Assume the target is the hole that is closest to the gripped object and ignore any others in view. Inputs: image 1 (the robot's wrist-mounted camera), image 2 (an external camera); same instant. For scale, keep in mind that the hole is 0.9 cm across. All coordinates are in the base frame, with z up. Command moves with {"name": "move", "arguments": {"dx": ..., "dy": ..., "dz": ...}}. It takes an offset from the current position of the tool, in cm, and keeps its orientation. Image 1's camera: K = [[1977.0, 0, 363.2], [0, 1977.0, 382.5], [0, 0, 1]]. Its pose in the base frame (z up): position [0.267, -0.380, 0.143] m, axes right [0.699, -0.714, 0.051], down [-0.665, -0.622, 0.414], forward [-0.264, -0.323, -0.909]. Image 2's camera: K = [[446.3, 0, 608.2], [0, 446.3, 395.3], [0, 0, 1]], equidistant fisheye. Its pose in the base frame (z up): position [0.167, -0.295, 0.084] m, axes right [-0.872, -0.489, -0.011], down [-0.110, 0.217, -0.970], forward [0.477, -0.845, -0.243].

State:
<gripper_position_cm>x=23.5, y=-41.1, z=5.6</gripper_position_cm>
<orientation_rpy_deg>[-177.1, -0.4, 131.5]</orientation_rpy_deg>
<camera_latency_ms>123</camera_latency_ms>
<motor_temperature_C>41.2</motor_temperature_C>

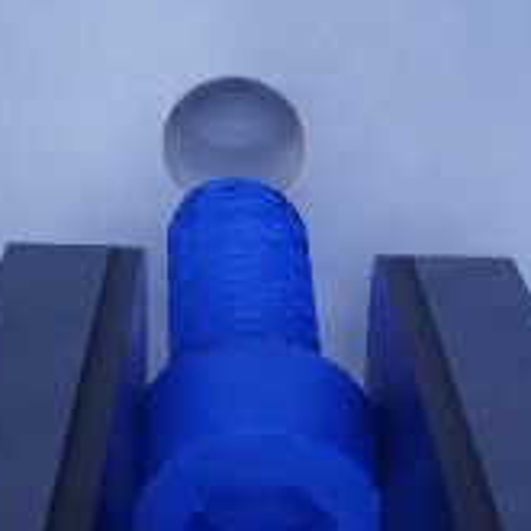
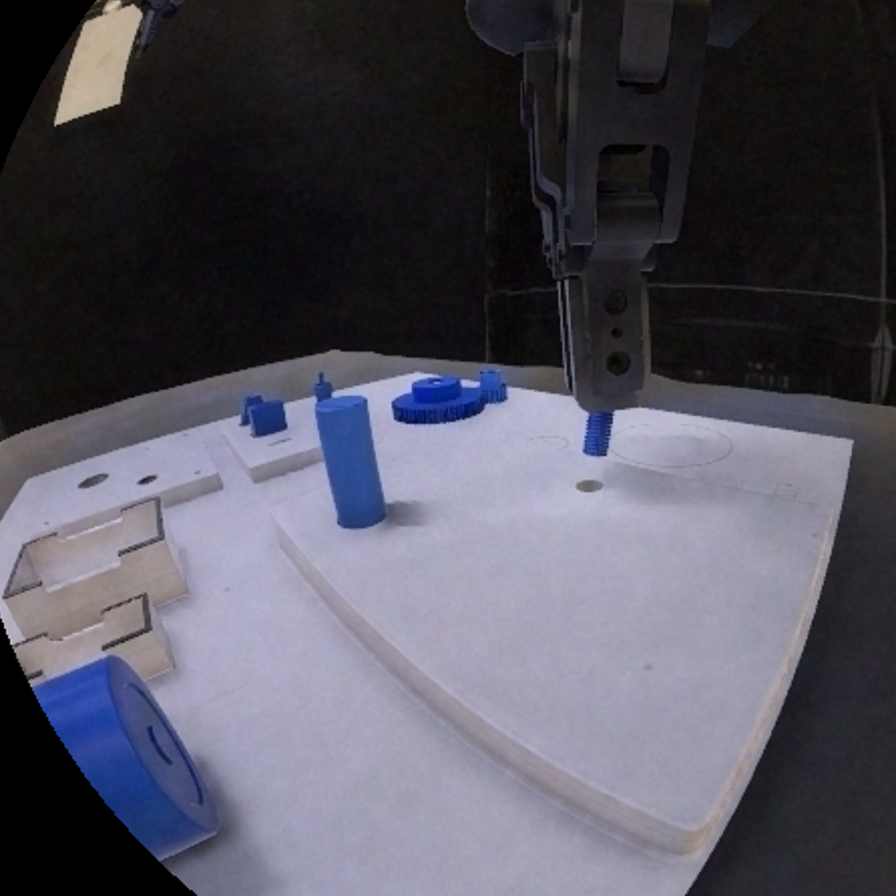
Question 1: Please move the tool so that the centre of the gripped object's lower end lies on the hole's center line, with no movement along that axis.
{"name": "move", "arguments": {"dx": 0.1, "dy": 0.2, "dz": 0.0}}
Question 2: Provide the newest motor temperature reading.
41.2 C
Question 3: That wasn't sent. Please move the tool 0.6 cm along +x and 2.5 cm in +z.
{"name": "move", "arguments": {"dx": 0.6, "dy": 0.0, "dz": 2.5}}
